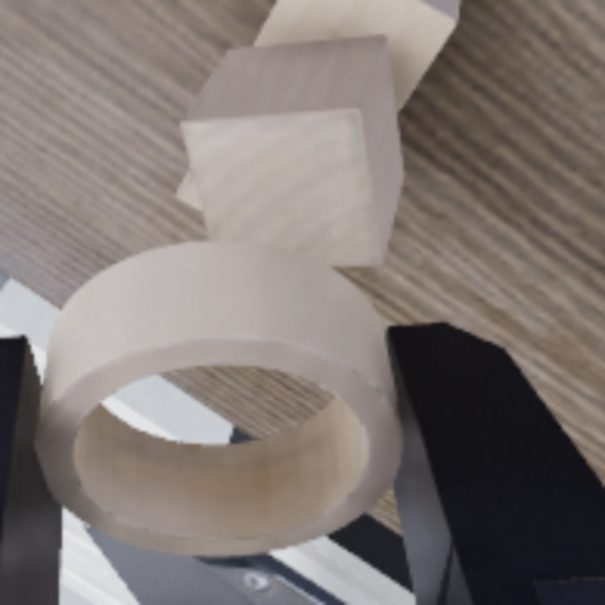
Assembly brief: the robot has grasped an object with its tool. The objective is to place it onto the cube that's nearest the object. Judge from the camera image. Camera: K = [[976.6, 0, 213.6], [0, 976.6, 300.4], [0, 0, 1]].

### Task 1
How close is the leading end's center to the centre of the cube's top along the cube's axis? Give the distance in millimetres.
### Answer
45.6 mm

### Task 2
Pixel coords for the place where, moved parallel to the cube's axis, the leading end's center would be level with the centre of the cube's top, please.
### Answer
(290, 185)

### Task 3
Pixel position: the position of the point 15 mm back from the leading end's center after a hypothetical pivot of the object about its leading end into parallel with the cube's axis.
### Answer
(183, 447)

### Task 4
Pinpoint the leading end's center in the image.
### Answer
(217, 363)

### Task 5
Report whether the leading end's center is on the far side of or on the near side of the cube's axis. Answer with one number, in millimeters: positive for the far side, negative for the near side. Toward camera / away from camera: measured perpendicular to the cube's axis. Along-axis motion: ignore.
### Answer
-2.4

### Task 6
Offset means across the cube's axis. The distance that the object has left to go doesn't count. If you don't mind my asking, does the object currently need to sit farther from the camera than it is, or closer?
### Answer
farther

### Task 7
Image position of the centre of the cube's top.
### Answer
(282, 196)

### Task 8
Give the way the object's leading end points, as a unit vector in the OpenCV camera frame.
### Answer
[-0.02, -0.70, 0.71]

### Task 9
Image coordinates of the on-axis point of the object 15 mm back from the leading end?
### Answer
(221, 462)

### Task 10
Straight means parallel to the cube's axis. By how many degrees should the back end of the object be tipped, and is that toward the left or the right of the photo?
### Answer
18°, toward the left.

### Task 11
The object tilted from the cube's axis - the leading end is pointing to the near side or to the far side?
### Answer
Near side
